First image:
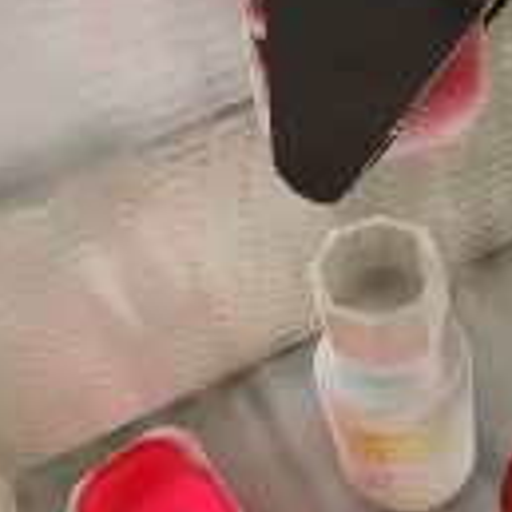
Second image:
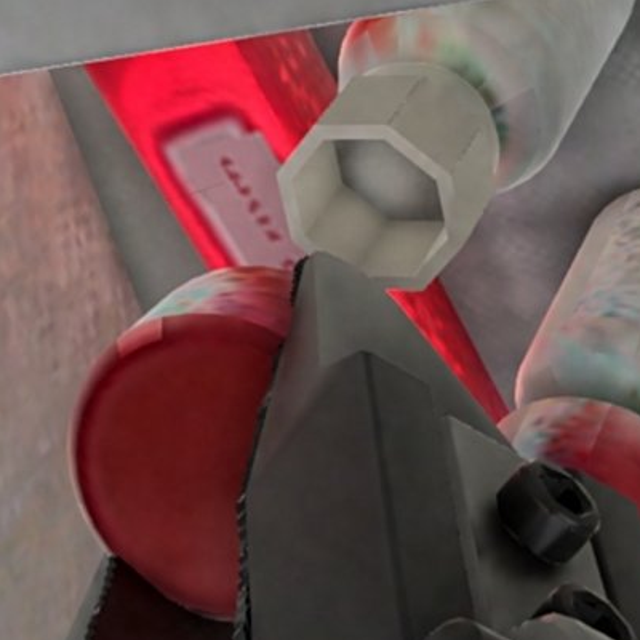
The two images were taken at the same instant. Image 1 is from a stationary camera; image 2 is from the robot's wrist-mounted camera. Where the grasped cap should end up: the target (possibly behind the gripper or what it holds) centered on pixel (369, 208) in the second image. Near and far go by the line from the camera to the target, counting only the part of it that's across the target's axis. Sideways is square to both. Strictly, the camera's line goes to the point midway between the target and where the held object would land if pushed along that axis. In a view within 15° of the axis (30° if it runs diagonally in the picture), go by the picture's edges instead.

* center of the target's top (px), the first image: [375, 267]
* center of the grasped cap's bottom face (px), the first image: [368, 106]
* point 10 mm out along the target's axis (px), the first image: [367, 218]
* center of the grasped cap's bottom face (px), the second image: [268, 408]
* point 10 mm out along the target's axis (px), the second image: [329, 267]
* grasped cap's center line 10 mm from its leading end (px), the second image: [225, 459]
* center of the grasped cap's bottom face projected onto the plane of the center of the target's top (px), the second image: [391, 221]
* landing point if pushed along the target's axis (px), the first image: [392, 269]
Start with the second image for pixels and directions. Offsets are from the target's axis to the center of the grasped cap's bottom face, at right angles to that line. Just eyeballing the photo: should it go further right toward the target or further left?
It should go further left.
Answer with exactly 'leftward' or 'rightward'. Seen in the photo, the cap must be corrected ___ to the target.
leftward
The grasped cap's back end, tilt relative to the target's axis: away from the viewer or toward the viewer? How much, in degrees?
toward, 15.7°
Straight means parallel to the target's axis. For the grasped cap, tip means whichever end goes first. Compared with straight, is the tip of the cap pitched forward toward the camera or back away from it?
The tip is pitched back away from the camera.
